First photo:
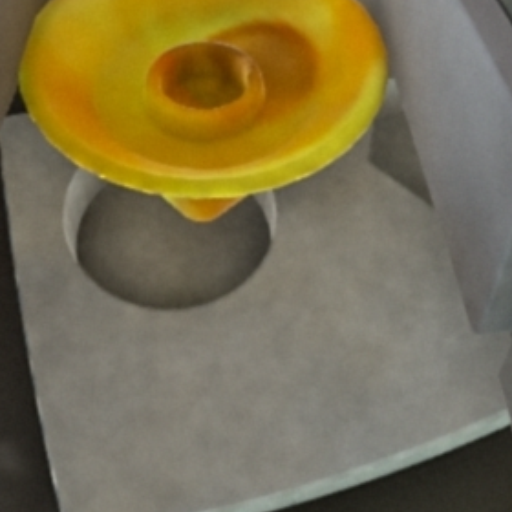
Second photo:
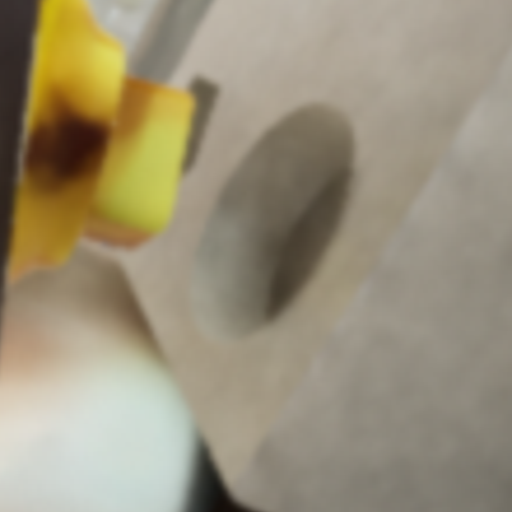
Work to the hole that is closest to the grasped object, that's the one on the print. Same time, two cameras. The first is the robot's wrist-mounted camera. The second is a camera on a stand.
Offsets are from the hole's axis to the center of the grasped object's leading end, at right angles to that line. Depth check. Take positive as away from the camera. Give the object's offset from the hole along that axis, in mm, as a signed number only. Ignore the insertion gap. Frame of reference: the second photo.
+5.1

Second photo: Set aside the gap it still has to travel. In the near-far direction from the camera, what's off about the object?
It's too far from the camera.

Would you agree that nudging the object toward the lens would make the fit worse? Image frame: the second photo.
No

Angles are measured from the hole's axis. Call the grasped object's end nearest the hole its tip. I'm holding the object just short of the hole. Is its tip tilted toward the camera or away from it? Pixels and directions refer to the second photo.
Toward the camera.

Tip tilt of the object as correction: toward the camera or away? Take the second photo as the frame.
As correction, the tip should be tilted 5° away from the camera.

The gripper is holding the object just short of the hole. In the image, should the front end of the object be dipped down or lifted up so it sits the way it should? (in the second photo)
down

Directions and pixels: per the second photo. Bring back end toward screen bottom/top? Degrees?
Toward screen top, 11°
